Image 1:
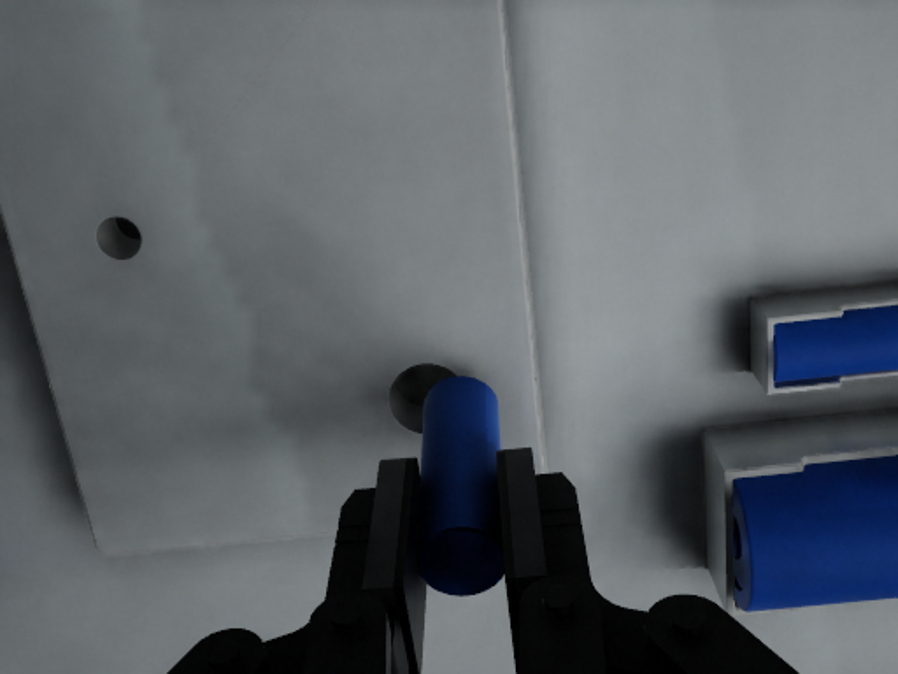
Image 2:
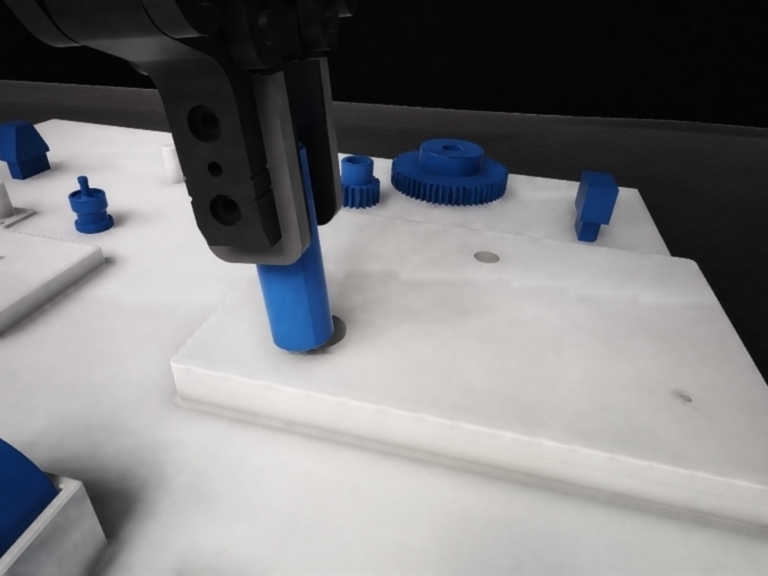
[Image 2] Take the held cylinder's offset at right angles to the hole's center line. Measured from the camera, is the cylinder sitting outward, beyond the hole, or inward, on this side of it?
Inward
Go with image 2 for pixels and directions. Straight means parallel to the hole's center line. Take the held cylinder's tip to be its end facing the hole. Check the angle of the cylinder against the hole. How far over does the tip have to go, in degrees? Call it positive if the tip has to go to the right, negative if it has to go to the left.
-7°
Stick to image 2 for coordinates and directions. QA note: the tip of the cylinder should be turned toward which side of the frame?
Left
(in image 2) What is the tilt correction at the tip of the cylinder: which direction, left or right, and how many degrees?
Left, 7°
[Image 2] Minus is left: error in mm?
-3 mm
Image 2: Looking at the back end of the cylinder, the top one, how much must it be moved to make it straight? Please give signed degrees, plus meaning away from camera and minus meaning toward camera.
-4°
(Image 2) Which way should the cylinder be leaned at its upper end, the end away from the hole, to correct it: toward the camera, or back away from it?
Toward the camera
